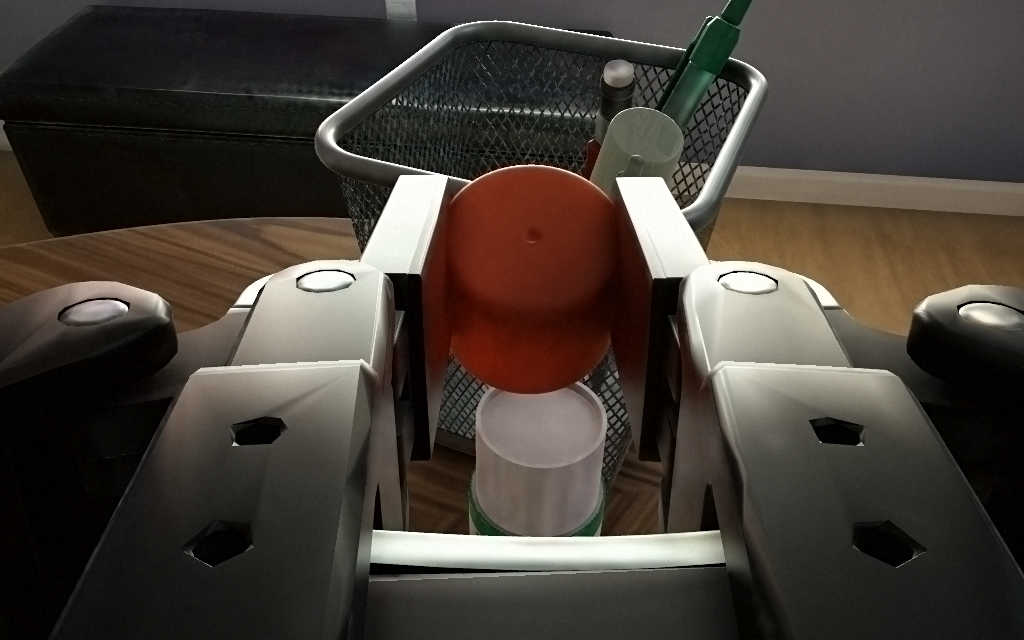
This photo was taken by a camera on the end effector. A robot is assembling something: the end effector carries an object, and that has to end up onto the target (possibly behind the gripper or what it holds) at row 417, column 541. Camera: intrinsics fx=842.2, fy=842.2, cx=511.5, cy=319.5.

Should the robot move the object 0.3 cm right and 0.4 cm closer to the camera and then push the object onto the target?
Not yet. That move goes the wrong way. Swing the object's top 19.9 degrees farther from the camera, pivoting on its lower end. Shift the object 0.3 cm right and 0.4 cm farther from the camera. Then push it straight on.
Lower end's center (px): (528, 317)
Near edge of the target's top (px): (539, 468)
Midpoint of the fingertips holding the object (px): (531, 245)
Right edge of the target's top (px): (607, 420)
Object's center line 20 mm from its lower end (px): (532, 242)
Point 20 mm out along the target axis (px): (546, 331)
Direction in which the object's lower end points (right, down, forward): [-0.01, 0.50, 0.87]
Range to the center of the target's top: 15.0 cm
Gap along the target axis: 2.6 cm
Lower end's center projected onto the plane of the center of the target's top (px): (523, 431)
